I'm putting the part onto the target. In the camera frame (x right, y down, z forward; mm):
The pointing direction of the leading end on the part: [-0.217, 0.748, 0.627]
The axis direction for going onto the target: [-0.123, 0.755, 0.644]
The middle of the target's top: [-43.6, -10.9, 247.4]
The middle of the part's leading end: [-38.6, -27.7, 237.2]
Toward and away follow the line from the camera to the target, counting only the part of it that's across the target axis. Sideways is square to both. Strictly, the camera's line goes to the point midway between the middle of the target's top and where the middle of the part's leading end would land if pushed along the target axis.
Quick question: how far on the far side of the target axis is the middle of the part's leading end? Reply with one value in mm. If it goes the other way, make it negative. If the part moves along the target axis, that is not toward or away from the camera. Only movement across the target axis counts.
2.8
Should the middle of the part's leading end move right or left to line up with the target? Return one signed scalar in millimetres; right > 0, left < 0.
-2.9
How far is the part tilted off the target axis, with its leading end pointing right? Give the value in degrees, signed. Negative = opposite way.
-6
